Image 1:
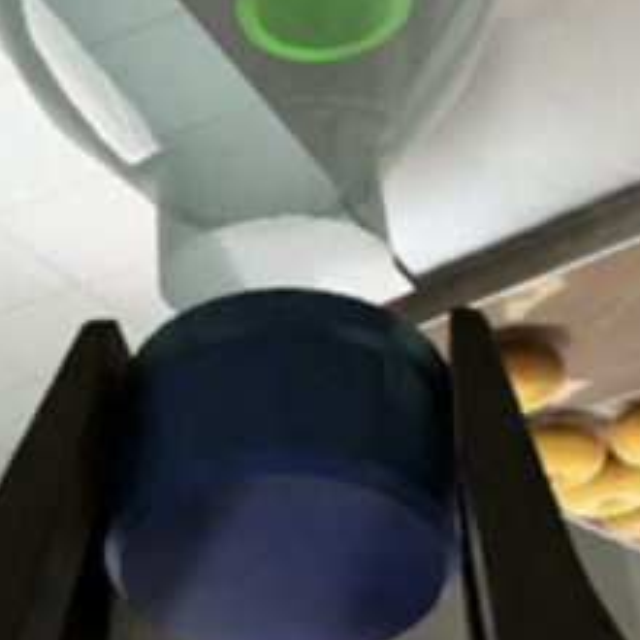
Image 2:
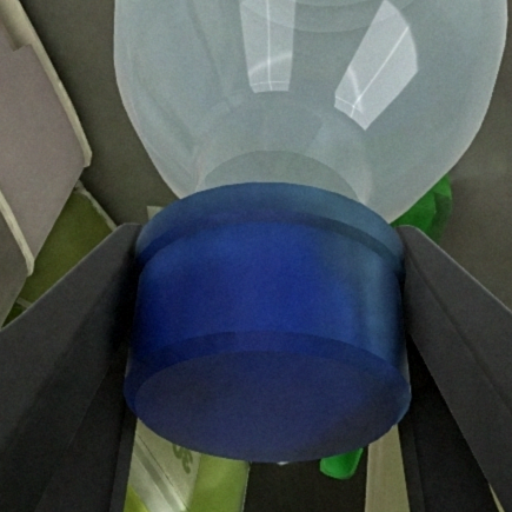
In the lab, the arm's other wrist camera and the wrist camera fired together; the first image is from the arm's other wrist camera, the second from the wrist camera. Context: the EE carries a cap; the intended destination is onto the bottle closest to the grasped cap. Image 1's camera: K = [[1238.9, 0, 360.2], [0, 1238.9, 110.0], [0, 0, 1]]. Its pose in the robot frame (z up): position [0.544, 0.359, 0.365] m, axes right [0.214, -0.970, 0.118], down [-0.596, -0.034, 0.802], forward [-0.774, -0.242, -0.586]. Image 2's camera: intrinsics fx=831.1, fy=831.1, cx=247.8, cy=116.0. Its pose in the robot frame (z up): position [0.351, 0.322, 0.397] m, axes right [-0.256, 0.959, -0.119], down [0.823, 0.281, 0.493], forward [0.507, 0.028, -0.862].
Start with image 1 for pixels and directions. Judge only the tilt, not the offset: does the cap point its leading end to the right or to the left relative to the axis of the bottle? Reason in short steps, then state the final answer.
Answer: Leading end at (289, 406)
20 mm back along its center line: (283, 576)
If it were straight, that would be at (306, 601)
The difference has a component of 20.3 px to the left
At about 10.58 px/mm, that's 20.3 / 10.58 = 1.9 mm
Its tail end leans asin(1.9 / 20) = 5° that way, so its leading end points to the right
Answer: Right
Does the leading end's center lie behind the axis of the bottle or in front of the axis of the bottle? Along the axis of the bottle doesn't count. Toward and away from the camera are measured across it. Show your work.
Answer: Image 1: leading end at (289, 406), bottle at (277, 278)
Image 2: leading end at (268, 265), bottle at (276, 224)
Let g be the gap along the axis, d the offset away from image 1's camera, and s the offset to the right in image 1
s ≈ 0.1 mm
In image 1 it looks 13.5 mm out along the axis: 0.88 g + 0.48 d = 13.5
In image 2 it looks 5.4 mm out along the axis: 0.61 g - 0.79 d + 0.04 s = 5.4
Solving: g = 13.4 mm, d = 3.5 mm
Answer: Behind
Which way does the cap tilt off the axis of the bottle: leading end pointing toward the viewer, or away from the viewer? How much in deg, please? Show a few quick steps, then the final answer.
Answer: If it were straight, the cap would be seen about 67° from end-on
It's seen about 50° from end-on
Its tail end leans 67 - 50 = 17° toward the viewer, so its leading end points away from the viewer
Answer: Away, 17 deg
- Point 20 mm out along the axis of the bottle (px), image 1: (292, 453)
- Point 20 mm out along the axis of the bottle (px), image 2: (262, 319)
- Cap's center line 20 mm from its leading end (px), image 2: (265, 413)
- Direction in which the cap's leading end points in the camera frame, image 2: [0.03, -0.73, 0.68]
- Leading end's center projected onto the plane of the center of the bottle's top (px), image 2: (278, 205)
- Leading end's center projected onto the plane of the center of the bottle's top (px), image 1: (279, 293)
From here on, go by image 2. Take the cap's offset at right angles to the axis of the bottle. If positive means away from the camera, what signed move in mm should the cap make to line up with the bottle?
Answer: +3.5 mm
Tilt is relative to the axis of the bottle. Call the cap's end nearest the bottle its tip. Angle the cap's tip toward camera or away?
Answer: away
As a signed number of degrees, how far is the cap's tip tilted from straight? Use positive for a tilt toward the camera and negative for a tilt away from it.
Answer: +17°
